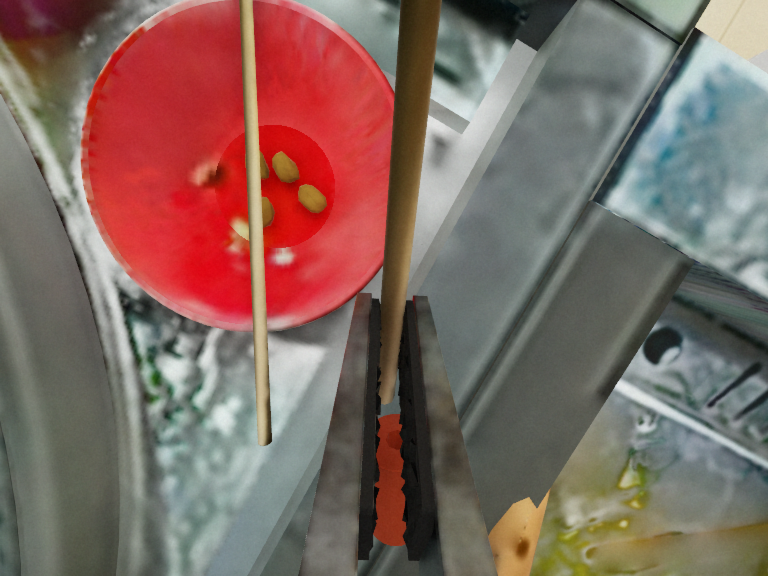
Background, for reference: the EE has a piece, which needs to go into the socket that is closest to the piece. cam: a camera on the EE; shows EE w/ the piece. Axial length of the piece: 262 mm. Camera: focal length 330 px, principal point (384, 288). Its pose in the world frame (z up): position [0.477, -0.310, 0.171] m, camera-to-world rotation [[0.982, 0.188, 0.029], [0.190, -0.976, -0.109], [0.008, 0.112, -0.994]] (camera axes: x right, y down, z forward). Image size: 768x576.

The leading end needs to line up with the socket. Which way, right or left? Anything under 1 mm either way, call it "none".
right
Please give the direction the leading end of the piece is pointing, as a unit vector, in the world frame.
[0.11, -0.85, -0.52]
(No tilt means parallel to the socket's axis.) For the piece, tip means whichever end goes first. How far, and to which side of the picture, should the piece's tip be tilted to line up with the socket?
3° to the right
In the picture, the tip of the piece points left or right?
left
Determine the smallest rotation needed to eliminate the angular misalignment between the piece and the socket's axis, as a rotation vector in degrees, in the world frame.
[-10, -3, 3]
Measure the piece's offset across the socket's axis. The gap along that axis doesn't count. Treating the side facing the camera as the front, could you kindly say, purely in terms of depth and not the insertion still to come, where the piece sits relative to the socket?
Behind it
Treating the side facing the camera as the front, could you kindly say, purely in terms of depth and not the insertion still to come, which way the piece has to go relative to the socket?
Toward the front
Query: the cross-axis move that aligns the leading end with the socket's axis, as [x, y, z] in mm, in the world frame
[4.8, -1.7, 6.8]
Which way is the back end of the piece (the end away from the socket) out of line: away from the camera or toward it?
Toward it
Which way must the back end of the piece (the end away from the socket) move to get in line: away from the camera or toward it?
Away from the camera
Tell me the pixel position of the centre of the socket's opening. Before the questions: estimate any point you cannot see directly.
(397, 439)
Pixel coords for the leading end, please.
(384, 397)
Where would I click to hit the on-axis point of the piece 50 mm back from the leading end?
(395, 278)
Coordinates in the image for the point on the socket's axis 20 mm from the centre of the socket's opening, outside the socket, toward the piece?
(398, 395)
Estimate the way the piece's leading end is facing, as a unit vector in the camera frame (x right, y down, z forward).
[-0.05, 0.79, 0.61]
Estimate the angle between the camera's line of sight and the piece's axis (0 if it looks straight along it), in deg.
34 degrees
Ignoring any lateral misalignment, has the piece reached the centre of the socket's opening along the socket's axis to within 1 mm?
no
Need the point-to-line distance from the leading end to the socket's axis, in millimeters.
8 mm
